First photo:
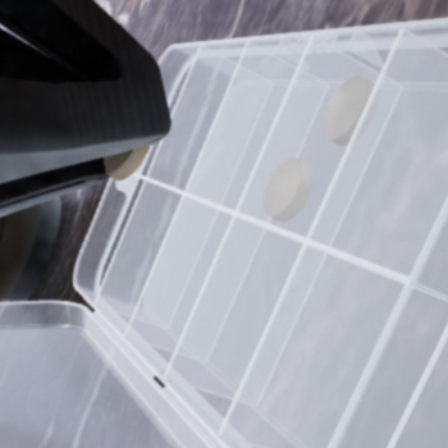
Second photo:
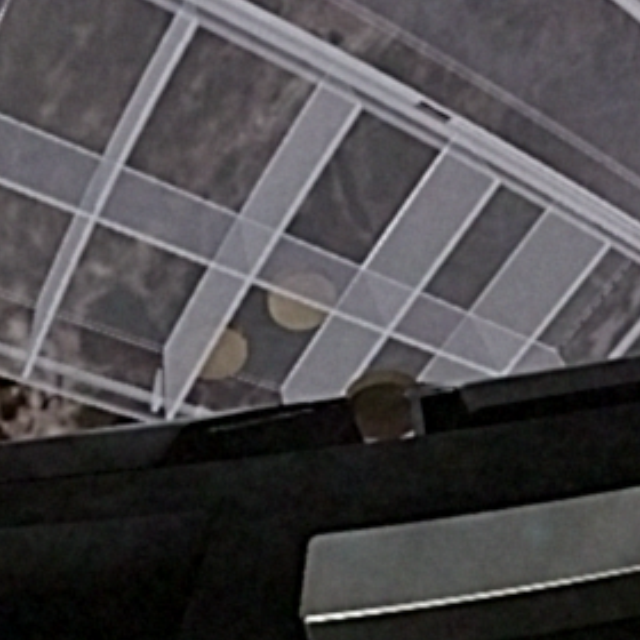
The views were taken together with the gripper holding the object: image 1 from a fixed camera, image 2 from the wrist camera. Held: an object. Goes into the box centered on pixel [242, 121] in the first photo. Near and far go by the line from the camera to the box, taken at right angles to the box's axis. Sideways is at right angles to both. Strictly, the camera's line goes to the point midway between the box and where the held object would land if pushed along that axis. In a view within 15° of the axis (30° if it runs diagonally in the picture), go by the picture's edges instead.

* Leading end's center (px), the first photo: (138, 155)
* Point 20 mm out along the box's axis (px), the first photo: (143, 74)
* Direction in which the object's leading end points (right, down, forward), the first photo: [0.79, 0.37, 0.49]
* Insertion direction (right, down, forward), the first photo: [0.88, 0.30, 0.35]
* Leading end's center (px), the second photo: (382, 392)
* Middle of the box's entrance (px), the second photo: (275, 379)
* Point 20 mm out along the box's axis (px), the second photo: (294, 468)
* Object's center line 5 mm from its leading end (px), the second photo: (385, 415)
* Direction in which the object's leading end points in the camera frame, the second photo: [-0.14, -0.63, 0.77]
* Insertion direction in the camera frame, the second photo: [-0.30, -0.59, 0.75]
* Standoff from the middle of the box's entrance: 12.2 mm
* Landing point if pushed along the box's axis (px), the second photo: (365, 342)
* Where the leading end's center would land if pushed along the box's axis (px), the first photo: (194, 179)
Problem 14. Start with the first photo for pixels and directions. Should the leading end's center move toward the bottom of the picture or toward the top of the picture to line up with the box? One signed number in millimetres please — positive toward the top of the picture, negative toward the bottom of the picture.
13.0
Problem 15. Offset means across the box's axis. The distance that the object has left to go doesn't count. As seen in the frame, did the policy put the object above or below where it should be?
Below
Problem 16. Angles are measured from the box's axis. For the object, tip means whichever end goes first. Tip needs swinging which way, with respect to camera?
Toward the camera.
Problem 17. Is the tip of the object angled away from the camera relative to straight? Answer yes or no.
yes
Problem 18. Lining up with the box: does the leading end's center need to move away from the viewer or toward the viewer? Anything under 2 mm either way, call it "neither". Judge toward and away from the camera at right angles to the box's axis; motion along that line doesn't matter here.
Toward
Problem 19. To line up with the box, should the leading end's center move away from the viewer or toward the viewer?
Toward
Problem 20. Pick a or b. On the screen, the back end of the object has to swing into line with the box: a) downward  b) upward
a
